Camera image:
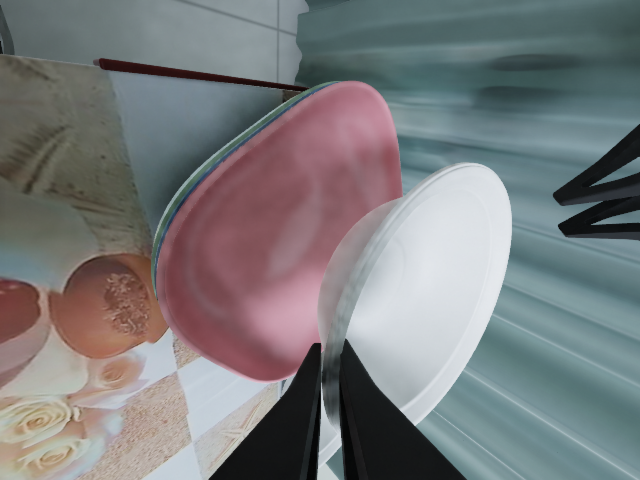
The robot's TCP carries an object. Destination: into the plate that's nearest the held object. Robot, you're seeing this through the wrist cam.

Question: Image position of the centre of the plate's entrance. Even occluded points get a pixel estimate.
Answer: [327, 253]

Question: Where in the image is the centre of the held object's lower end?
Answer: [373, 278]

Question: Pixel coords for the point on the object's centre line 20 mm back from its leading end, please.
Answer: [401, 293]

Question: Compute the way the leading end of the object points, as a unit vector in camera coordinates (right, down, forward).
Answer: [-0.60, -0.28, 0.75]

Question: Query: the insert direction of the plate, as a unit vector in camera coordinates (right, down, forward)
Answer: [-0.71, -0.36, 0.60]

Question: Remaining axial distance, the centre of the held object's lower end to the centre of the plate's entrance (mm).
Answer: 15.5 mm

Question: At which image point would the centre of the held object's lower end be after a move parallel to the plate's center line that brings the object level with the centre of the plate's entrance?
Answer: [352, 267]

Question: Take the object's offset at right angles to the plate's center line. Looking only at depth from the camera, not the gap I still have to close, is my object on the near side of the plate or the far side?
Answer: It's on the far side.

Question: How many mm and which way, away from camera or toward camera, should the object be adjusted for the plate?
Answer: 31.9 mm toward the camera.

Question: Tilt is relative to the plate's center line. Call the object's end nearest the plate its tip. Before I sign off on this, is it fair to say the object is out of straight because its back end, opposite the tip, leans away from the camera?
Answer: No

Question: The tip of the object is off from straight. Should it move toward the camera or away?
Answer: toward

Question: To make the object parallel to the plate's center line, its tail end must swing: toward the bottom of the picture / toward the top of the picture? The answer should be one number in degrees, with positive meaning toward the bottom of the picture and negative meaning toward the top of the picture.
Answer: 1

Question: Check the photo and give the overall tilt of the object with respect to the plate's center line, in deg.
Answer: 12
